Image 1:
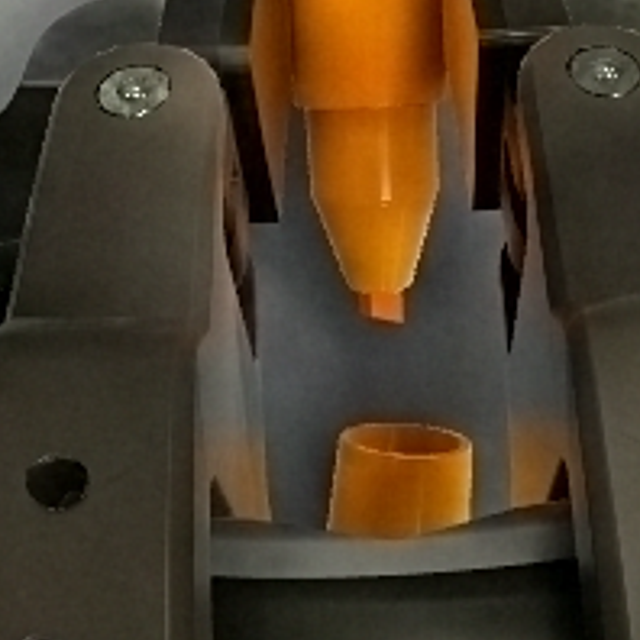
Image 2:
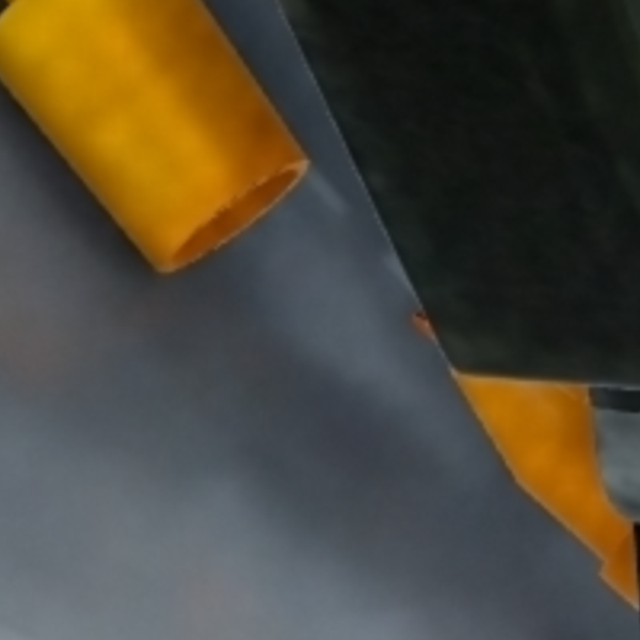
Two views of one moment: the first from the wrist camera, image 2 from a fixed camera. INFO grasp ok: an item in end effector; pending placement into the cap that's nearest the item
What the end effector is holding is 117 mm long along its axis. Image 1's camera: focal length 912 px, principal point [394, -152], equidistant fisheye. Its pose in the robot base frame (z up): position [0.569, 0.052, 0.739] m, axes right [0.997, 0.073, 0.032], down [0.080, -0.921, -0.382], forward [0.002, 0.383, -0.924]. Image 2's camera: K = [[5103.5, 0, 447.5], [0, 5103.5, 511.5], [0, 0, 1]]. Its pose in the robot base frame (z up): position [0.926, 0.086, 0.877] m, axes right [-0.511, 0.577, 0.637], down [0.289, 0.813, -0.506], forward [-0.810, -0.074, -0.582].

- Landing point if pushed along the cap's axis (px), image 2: [314, 154]
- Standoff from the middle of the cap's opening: 16.0 mm
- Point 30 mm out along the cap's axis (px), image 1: [423, 205]
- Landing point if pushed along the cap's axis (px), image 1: [375, 455]
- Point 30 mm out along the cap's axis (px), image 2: [443, 499]
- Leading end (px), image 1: [386, 325]
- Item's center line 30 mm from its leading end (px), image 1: [372, 66]
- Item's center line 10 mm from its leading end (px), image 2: [515, 380]

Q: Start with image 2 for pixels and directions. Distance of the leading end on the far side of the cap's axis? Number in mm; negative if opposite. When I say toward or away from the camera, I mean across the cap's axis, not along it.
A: -1.5

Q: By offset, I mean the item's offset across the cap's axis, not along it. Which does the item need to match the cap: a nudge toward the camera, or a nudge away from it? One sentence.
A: It needs a nudge away from the camera.
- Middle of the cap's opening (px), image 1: [405, 439]
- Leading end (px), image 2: [426, 303]
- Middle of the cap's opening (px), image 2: [234, 217]

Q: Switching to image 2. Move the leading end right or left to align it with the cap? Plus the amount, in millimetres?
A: Left, 8.7 mm

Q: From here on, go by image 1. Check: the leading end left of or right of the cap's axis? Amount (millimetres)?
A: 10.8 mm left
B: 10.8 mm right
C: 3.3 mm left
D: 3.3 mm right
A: C

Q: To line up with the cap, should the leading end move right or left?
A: Right
